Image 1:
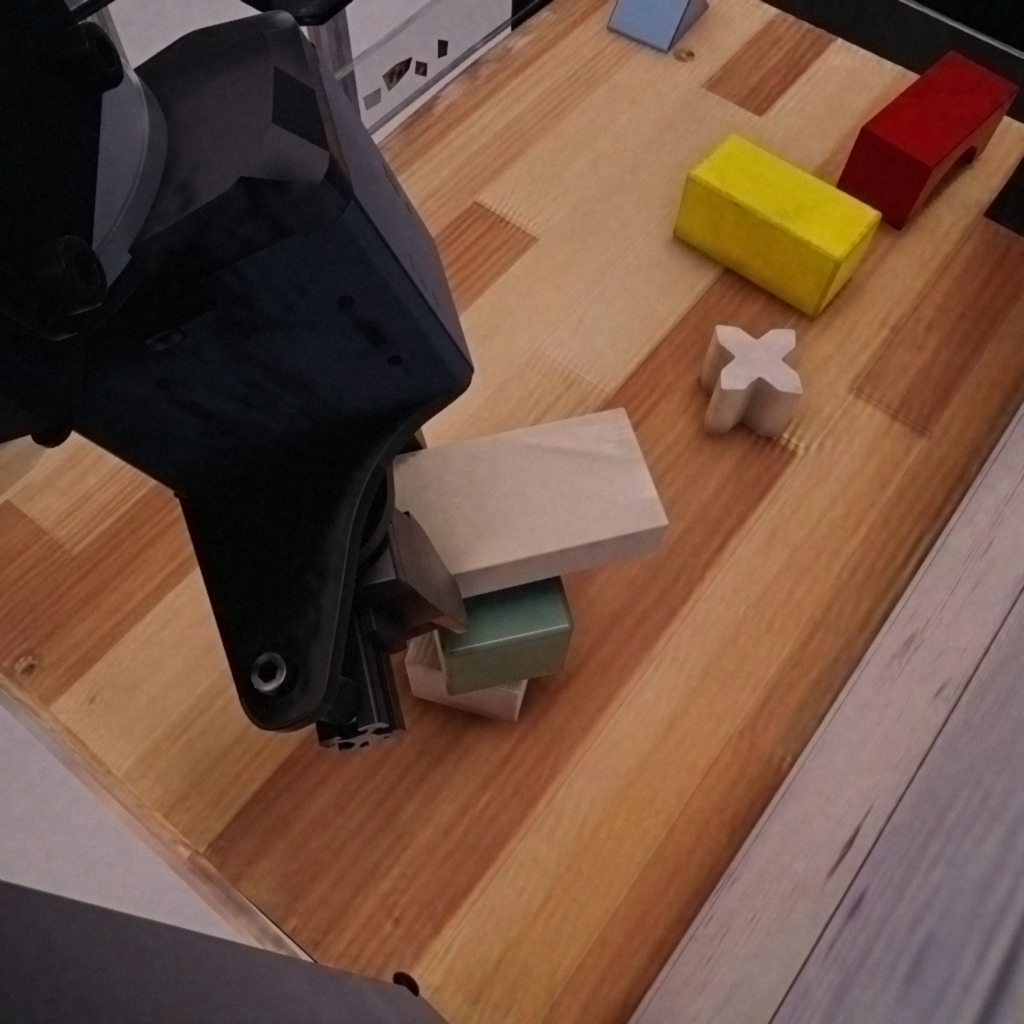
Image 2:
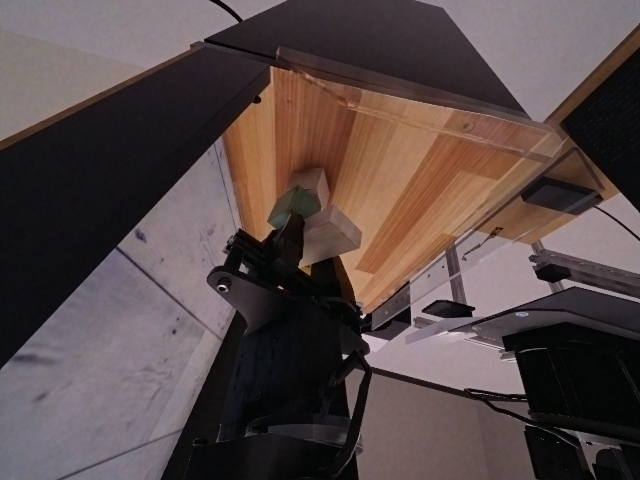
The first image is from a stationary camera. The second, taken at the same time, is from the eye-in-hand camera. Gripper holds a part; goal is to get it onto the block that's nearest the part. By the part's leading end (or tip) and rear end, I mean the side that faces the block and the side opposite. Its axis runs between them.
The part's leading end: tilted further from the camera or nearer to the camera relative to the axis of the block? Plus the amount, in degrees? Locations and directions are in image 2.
0.4° further
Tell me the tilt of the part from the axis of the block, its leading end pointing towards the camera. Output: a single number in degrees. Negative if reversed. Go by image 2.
-0.4
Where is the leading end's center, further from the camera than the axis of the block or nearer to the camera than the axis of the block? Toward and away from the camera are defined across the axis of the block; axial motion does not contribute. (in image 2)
Nearer
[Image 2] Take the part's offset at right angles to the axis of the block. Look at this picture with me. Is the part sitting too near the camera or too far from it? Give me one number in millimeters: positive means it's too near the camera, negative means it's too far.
+5 mm
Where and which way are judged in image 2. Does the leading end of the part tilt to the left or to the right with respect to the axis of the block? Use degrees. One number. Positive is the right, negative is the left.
0.8
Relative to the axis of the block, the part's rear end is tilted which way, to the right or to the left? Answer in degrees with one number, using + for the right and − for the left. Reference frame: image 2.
-0.8
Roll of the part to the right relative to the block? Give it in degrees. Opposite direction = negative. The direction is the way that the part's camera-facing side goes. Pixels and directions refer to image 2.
-1.1
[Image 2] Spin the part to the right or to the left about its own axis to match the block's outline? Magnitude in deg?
1.1° right
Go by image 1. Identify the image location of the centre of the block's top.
(495, 584)
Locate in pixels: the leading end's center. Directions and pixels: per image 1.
(441, 538)
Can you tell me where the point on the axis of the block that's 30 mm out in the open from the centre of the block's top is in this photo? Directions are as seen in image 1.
(497, 522)
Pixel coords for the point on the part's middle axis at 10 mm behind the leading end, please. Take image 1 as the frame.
(439, 517)
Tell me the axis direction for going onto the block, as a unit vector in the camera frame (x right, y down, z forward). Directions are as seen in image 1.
[-0.02, 0.47, 0.88]
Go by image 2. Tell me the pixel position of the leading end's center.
(302, 239)
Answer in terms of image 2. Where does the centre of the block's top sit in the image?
(290, 226)
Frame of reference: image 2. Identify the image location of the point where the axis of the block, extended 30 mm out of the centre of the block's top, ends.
(278, 257)
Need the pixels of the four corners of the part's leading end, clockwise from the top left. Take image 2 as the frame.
(256, 245), (334, 203), (362, 231), (282, 262)
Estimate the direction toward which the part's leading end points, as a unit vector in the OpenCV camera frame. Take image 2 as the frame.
[0.22, -0.78, 0.59]
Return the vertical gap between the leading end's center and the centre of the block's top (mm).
11
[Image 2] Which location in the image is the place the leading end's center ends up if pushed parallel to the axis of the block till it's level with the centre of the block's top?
(306, 228)
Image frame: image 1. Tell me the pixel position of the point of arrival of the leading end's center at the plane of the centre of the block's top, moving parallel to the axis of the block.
(443, 560)
